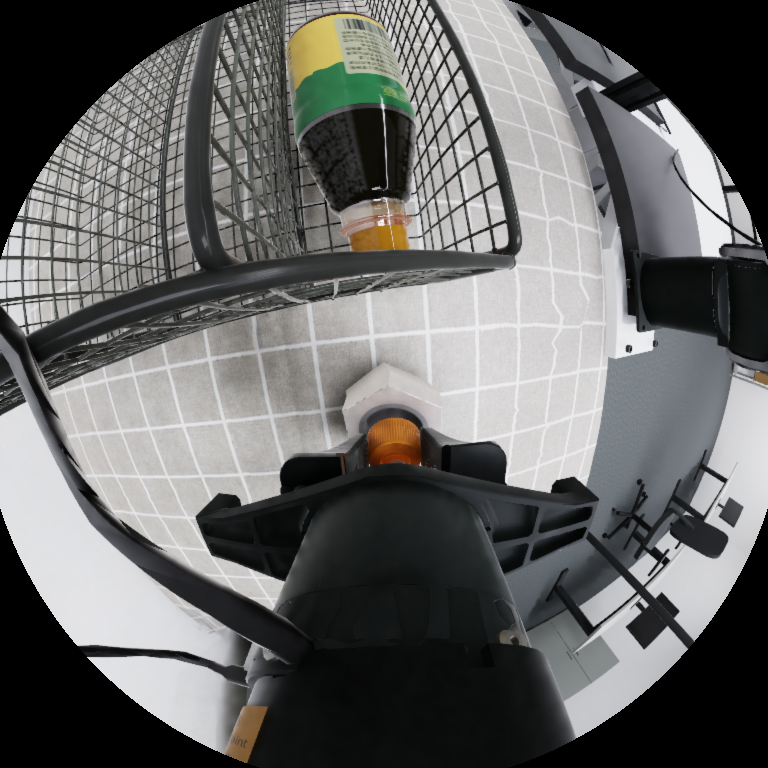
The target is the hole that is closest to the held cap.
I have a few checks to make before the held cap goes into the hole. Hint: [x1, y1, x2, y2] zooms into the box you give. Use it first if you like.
[330, 360, 450, 480]
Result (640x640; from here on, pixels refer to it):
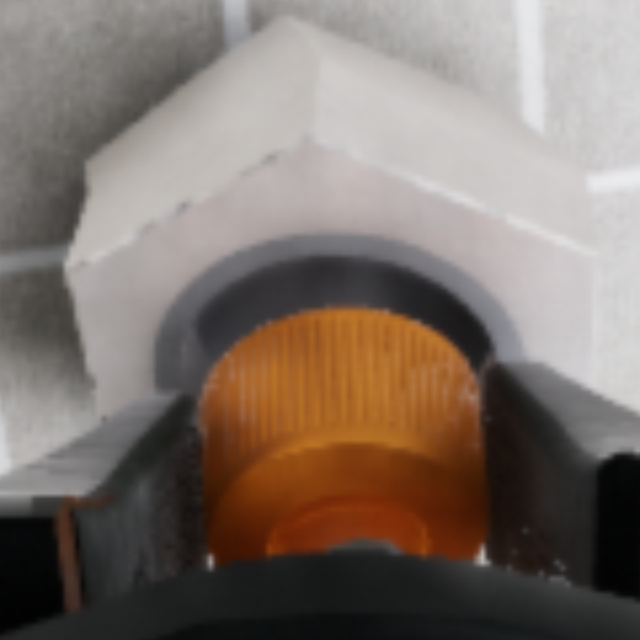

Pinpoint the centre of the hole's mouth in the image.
(339, 381)

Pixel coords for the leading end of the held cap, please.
(339, 413)

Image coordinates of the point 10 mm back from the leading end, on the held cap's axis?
(344, 476)

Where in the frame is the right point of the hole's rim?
(499, 392)

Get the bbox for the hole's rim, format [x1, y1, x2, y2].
[181, 255, 500, 490]

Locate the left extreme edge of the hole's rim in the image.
(179, 368)

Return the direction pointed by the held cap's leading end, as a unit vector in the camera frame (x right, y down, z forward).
[-0.02, -0.53, 0.85]

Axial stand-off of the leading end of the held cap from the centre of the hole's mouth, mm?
7.2 mm

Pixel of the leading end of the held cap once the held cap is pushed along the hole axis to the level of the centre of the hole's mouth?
(343, 370)

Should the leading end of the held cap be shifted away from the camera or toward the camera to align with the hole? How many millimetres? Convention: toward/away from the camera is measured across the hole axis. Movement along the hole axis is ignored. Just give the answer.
1.8 mm away

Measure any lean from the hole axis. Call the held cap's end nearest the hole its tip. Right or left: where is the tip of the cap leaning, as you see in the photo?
left
